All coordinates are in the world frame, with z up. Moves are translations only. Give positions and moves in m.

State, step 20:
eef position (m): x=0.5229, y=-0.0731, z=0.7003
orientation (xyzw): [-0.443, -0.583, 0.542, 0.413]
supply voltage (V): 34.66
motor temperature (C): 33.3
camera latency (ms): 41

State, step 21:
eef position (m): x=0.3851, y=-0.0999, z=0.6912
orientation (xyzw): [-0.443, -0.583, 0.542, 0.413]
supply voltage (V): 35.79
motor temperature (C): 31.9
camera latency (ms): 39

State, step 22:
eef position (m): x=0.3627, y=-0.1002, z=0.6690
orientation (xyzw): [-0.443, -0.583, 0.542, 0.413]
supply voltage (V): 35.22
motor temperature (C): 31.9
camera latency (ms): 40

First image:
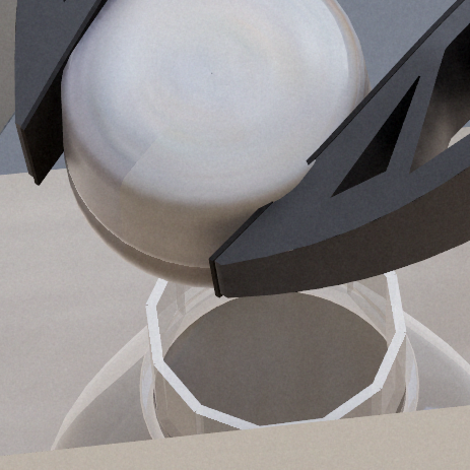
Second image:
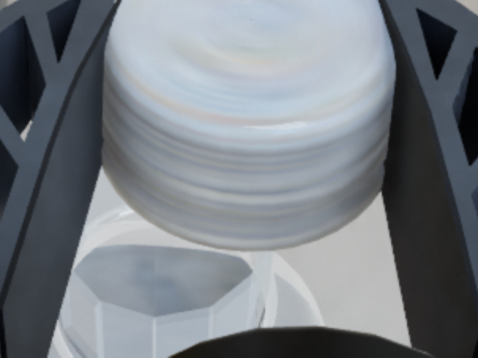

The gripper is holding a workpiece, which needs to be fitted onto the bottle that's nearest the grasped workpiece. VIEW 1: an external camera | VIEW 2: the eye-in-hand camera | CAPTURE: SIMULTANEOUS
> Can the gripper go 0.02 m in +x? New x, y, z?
x=0.3827, y=-0.1002, z=0.6690
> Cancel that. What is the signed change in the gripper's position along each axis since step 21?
x=-0.0224, y=-0.0003, z=-0.0222
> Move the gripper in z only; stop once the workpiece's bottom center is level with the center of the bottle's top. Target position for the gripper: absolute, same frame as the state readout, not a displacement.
x=0.3627, y=-0.1002, z=0.6420
